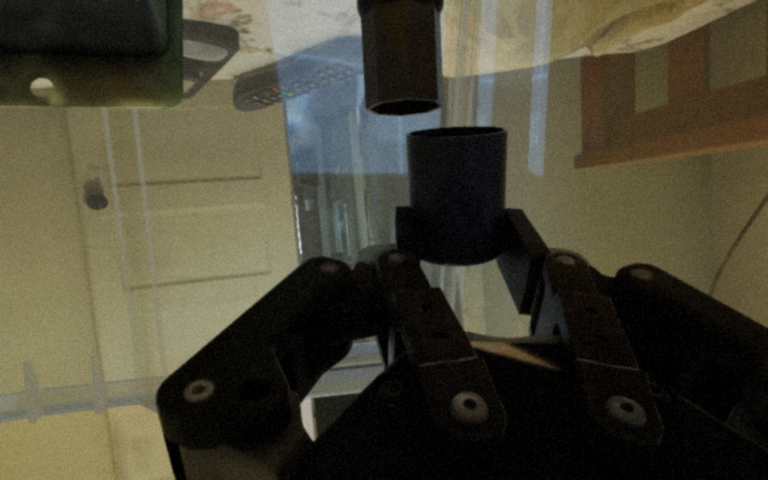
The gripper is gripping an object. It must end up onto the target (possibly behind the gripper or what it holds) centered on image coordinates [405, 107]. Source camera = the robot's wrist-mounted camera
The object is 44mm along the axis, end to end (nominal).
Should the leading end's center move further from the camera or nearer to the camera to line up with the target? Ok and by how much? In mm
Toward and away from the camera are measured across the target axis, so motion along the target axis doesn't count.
10.5 mm further
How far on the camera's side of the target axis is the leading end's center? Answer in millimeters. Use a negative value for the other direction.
10.5
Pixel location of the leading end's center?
(455, 131)
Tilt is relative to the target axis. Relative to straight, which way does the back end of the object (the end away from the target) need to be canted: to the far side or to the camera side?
Camera side
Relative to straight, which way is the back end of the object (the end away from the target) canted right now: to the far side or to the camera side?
Far side
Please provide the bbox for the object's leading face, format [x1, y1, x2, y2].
[405, 126, 507, 137]
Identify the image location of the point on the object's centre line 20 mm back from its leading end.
(456, 188)
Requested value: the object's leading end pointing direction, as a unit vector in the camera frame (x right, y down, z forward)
[-0.06, -0.95, -0.32]
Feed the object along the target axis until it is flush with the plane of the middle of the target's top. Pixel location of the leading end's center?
(454, 97)
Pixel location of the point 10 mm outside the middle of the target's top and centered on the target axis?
(406, 135)
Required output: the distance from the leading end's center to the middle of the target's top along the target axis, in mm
11.5
